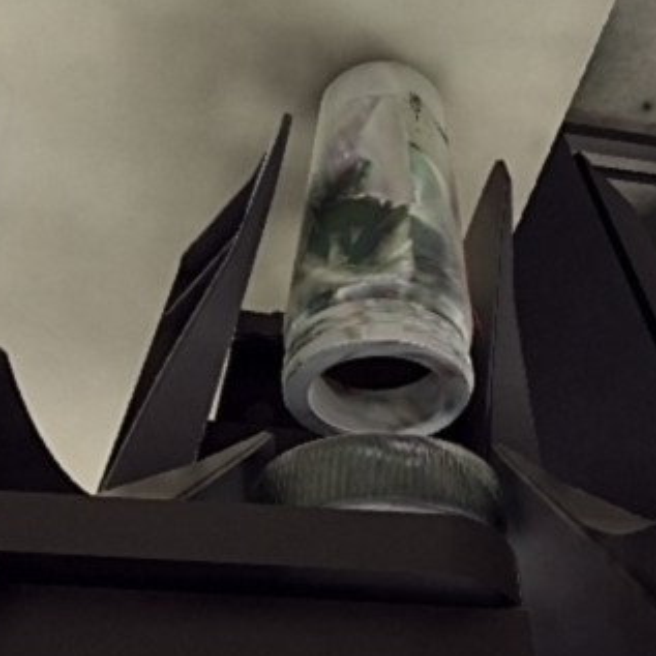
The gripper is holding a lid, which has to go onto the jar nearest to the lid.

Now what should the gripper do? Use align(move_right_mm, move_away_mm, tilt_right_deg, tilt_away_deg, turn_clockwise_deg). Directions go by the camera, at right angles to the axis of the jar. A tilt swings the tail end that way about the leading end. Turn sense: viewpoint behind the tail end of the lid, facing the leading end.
align(-0.3, -3.0, 1, -1, 0)

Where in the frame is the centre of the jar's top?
(377, 397)

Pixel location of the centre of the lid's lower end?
(377, 493)

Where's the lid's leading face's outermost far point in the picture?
(377, 544)

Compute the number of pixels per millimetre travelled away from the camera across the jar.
2.4

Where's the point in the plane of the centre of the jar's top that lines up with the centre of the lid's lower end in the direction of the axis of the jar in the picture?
(378, 404)

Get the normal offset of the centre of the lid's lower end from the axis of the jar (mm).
3.0 mm
